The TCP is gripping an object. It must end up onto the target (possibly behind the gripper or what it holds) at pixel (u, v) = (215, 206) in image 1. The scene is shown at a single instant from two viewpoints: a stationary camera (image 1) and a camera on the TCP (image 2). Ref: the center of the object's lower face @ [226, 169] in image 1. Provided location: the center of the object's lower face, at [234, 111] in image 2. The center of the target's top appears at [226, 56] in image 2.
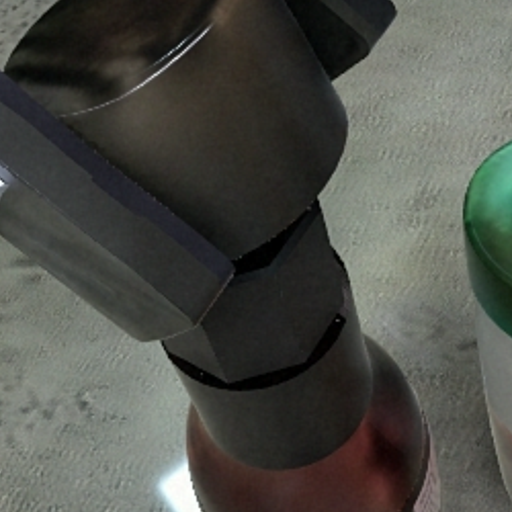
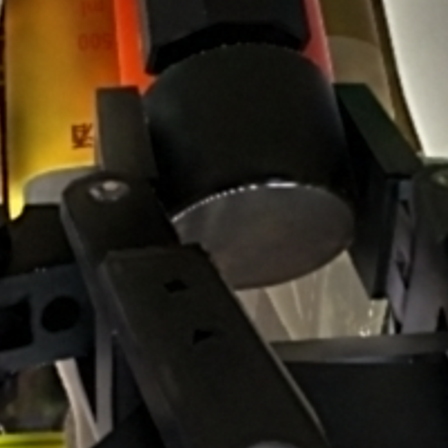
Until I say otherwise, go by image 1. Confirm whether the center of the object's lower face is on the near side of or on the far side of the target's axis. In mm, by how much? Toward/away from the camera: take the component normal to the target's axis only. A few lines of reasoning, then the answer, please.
Image 1: leading end at [226, 169], target at [215, 206]
Image 2: leading end at [234, 111], target at [226, 56]
Let g be the gap along the axis, d the offset away from image 1's camera, and s the offset to the right in image 1
s ≈ 3.0 mm
In image 1 it looks 3.9 mm out along the axis: 0.66 g + 0.75 d - 0.01 s = 3.9
In image 2 it looks 9.4 mm out along the axis: 0.92 g - 0.24 d + 0.31 s = 9.4
Solving: g = 8.6 mm, d = -2.3 mm
Final answer: Near side, 2.3 mm
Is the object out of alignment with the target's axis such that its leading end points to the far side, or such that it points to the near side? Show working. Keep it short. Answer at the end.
If it were straight, the object would be seen about 43° from end-on
It's seen about 57° from end-on
Its tail end leans 57 - 43 = 14° to the far side, so its leading end points to the near side
Final answer: Near side
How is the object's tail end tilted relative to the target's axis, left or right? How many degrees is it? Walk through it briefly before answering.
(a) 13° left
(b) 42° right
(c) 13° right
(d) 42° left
Leading end at [226, 169]
20 mm back along its center line: [143, 50]
If it were straight, that would be at [185, 53]
The difference has a component of 39.3 px left
At about 8.85 px/mm, that's 39.3 / 8.85 = 4.4 mm
Its tail end leans asin(4.4 / 20) = 13° that way, so its leading end points right
Final answer: a
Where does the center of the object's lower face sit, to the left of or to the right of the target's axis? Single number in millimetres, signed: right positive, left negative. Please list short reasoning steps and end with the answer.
Leading end at [226, 169], target at [215, 206]
Gap along the axis ≈ 8.7 mm
Pushed straight on, it lands at [241, 211]
Its miss has a component of 22.2 px right
Scale that way ≈ 7.5 px/mm
Offset = 22.2 / 7.5 = 3.0 mm
Final answer: +3.0
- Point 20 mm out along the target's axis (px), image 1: [176, 103]
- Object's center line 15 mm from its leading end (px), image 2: [247, 185]
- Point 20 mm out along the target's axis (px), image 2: [242, 169]
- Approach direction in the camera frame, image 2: [-0.08, -0.94, 0.33]
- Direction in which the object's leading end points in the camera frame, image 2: [-0.06, -0.79, 0.61]
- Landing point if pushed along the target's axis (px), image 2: [227, 64]
